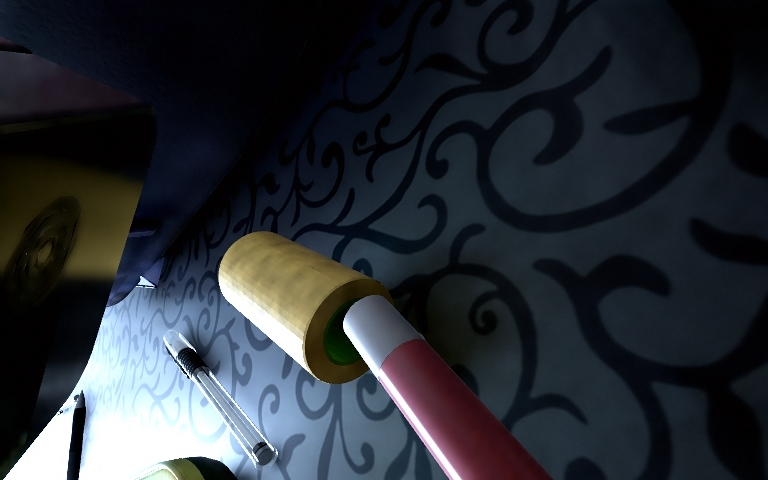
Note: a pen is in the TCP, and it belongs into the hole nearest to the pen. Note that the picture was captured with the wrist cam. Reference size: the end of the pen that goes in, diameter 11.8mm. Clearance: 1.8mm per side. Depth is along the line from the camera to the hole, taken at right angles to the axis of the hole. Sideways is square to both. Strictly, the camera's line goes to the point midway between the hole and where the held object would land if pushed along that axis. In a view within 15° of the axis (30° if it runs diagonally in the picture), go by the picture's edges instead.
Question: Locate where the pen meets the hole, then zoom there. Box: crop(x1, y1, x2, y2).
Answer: crop(210, 90, 600, 480)
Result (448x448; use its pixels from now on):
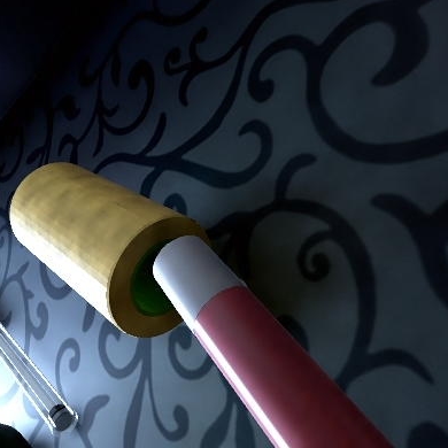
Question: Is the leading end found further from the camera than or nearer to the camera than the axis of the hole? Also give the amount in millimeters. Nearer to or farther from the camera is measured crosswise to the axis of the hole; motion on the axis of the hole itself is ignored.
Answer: 10.0 mm nearer
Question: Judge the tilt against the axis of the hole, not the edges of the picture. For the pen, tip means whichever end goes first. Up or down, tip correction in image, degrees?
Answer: Down 15°
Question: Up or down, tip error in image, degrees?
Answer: Up 15°
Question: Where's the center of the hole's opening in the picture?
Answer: (164,278)
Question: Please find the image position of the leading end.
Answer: (177,257)
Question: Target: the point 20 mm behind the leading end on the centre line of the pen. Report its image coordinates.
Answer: (238,331)
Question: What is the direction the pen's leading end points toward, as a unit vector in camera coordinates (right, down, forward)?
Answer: [-0.51, -0.45, 0.73]
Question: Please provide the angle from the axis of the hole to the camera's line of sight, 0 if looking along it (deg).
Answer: 44
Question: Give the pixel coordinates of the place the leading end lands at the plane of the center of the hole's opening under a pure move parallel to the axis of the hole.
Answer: (146,239)
